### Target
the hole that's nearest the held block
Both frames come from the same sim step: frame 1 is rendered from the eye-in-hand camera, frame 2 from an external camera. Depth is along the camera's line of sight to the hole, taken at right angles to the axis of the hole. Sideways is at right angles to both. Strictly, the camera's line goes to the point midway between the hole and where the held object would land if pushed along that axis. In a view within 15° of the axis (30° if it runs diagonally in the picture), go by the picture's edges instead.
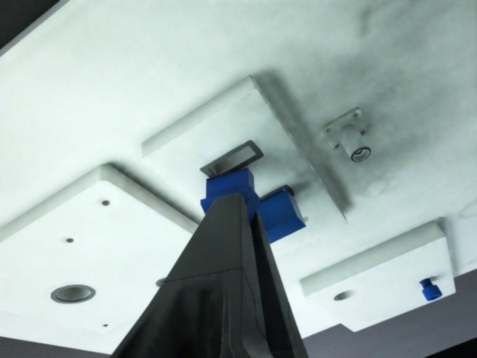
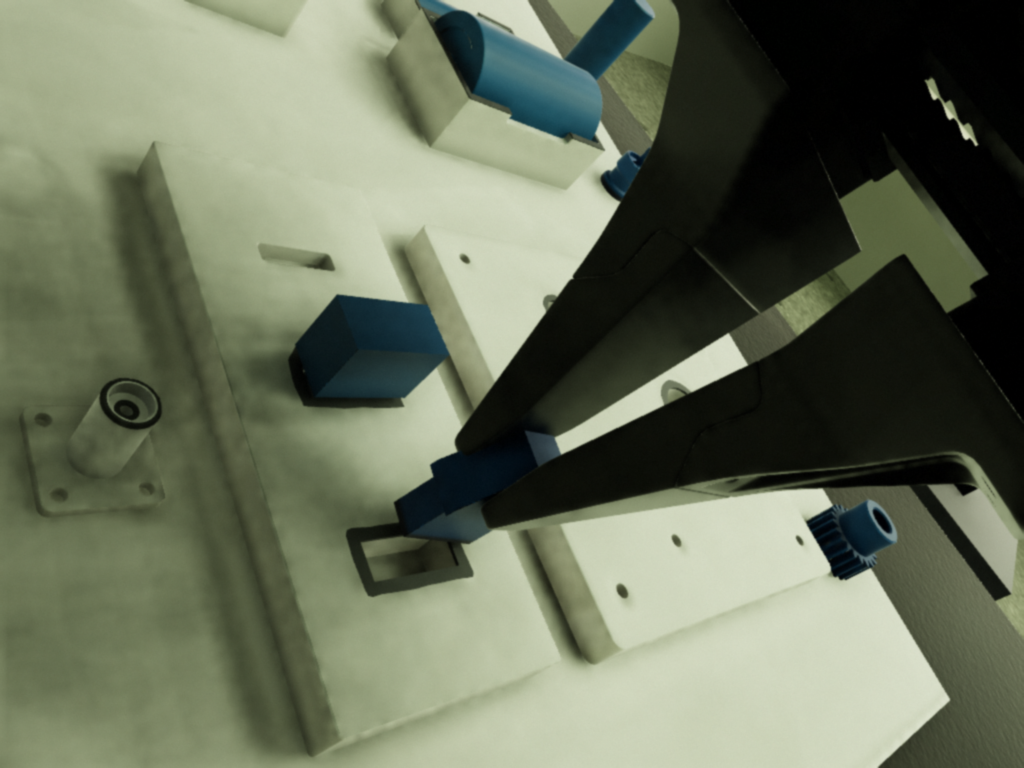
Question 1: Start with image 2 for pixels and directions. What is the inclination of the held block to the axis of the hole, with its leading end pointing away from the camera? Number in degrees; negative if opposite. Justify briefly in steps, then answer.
If it were straight, the held block would be seen about 46° from end-on
It's seen about 57° from end-on
Its tail end leans 57 - 46 = 11° away from the camera, so its leading end points towards the camera
Answer: -11
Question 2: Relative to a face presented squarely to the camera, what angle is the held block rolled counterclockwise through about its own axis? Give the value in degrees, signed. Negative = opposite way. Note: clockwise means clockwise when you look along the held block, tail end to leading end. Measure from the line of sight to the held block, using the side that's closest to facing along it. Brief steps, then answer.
Across its leading end, its midline runs from [427, 507] to [438, 540]
Square to the camera, that would run from [423, 507] to [442, 539]
So it's rolled about 24° clockwise
Answer: -24
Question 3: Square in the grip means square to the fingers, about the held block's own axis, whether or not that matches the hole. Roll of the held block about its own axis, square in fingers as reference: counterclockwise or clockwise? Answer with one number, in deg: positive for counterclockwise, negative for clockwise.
-5
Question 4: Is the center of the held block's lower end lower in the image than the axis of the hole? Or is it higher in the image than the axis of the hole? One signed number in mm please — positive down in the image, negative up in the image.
-1.8
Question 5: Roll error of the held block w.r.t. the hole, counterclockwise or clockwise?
clockwise
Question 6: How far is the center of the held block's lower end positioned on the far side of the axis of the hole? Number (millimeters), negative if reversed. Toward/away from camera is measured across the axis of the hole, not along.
5.2
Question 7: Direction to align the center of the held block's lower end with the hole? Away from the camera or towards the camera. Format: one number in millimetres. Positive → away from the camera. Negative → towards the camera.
-5.2
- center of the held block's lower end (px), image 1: [230, 177]
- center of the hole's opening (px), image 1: [232, 162]
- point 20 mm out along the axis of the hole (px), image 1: [244, 201]
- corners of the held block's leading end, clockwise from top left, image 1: [206, 178], [247, 167], [253, 176], [213, 187]
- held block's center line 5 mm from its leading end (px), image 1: [230, 187]
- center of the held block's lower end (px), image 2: [432, 523]
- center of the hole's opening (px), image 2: [411, 553]
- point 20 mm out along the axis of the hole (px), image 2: [481, 499]
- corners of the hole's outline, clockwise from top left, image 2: [359, 540], [444, 528], [459, 566], [374, 582]
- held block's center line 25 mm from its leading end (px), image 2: [543, 456]
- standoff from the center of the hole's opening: 3.2 mm
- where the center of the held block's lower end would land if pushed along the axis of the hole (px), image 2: [422, 532]
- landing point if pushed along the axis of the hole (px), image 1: [228, 171]
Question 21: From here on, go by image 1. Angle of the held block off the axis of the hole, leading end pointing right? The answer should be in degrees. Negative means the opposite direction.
12
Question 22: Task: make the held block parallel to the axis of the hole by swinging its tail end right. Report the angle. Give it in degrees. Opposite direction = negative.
12
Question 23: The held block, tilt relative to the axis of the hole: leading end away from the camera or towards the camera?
towards
